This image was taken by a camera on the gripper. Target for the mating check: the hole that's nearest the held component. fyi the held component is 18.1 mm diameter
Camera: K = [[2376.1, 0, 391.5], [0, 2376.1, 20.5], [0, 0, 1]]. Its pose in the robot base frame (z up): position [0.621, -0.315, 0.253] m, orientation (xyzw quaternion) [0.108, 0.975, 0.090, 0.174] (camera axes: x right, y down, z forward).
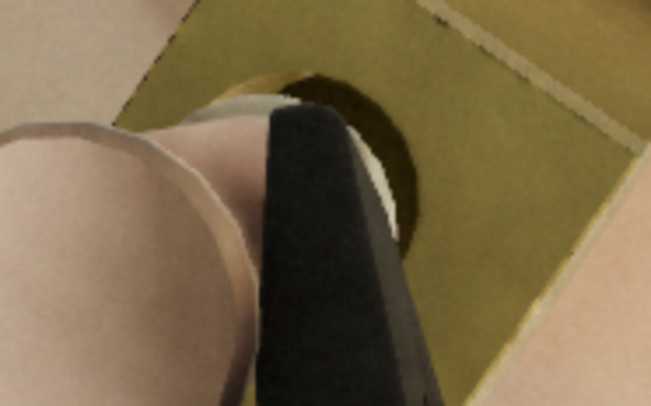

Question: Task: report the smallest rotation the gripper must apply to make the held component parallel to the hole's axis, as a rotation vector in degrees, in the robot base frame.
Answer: [1, -1, 0]
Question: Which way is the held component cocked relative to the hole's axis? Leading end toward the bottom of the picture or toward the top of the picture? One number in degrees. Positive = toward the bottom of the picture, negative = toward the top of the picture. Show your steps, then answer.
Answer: Leading end at [264, 228]
50 mm back along its center line: [70, 314]
If it were straight, that would be at [77, 298]
The difference has a component of 15.9 px toward the bottom of the picture
At about 21.4 px/mm, that's 15.9 / 21.4 = 0.7 mm
Its rear end leans asin(0.7 / 50) = 1° that way, so its leading end points toward the top of the picture
Answer: -1
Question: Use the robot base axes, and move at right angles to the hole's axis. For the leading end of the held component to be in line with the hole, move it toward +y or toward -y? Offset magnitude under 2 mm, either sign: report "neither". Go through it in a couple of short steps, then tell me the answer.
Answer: Move to the right ≈ -3.2 mm, along [-0.95, 0.22, -0.20]
Move toward the bottom of the picture ≈ -0.5 mm, along [0.17, 0.96, 0.23]
y: -3.2 × 0.22 + -0.5 × 0.96 = -1.2 mm
Answer: neither
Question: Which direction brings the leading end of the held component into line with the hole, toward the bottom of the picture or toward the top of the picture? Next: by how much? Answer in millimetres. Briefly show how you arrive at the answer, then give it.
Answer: Leading end at [264, 228], hole at [293, 197]
Gap along the axis ≈ 31.0 mm
Pushed straight in, it lands at [332, 203]
Its miss has a component of 5.8 px toward the bottom of the picture
Scale that way ≈ 12.4 px/mm
Offset = 5.8 / 12.4 = 0.5 mm
Answer: 0.5 mm up
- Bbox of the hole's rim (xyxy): [170, 72, 418, 323]
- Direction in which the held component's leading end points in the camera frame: [0.13, 0.01, 0.99]
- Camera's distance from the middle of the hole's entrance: 19.3 cm
